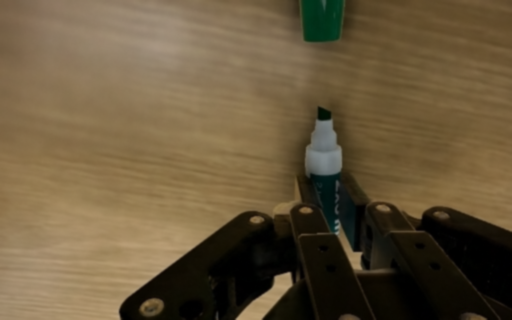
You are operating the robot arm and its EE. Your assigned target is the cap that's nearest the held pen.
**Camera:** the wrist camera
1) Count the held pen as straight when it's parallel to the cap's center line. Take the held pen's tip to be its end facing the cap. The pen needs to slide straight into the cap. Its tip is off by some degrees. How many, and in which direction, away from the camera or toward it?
6 degrees, away from the camera.
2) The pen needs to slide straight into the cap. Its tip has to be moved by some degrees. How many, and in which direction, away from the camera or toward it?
6 degrees, toward the camera.
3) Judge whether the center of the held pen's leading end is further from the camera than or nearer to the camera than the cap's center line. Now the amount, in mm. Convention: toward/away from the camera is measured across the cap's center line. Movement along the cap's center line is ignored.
Hard to tell from this view: somewhere between 17.0 mm nearer and 0.0 mm. I'd look again from closer, or from another side.
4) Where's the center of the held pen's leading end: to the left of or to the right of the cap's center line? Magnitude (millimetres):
right, 0.7 mm
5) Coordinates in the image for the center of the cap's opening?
x=321, y=39
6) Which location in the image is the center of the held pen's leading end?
x=322, y=106
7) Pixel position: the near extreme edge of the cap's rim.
x=321, y=41
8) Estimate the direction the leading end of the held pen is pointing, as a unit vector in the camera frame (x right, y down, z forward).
[-0.05, -0.94, -0.33]
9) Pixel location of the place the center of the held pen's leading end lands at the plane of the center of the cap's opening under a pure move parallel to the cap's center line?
x=323, y=40
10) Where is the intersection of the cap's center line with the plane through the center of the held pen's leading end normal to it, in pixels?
x=320, y=104
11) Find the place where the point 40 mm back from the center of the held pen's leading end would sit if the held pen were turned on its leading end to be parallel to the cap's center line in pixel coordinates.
x=321, y=184
